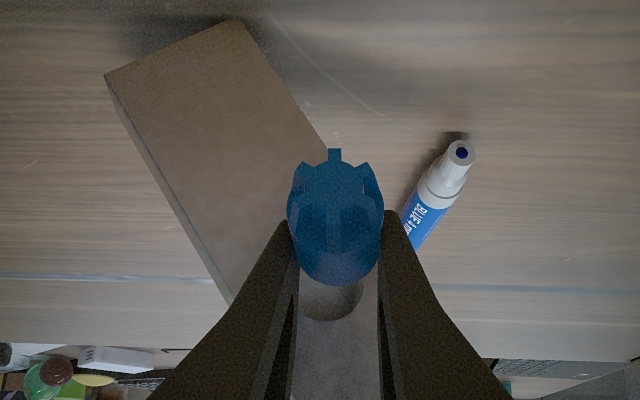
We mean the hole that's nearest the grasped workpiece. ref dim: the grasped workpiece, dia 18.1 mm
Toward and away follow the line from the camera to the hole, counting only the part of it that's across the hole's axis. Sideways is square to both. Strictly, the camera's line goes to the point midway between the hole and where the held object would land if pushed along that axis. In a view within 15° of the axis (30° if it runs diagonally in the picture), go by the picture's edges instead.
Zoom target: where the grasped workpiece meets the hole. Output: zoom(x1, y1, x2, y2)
zoom(220, 140, 430, 350)
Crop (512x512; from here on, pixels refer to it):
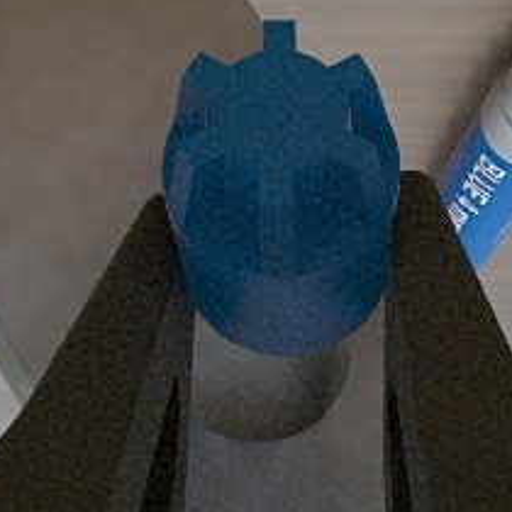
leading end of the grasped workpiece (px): (286, 259)
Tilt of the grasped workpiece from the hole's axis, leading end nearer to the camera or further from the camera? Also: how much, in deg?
nearer, 1°
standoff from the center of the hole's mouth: 27.6 mm
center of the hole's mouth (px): (255, 346)
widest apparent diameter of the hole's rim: 193 px
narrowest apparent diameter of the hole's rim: 185 px
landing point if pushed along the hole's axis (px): (253, 344)
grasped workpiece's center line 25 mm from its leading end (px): (278, 132)
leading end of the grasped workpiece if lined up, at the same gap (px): (289, 262)
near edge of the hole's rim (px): (220, 435)
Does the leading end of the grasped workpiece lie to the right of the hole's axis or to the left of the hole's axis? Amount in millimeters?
left, 0.3 mm
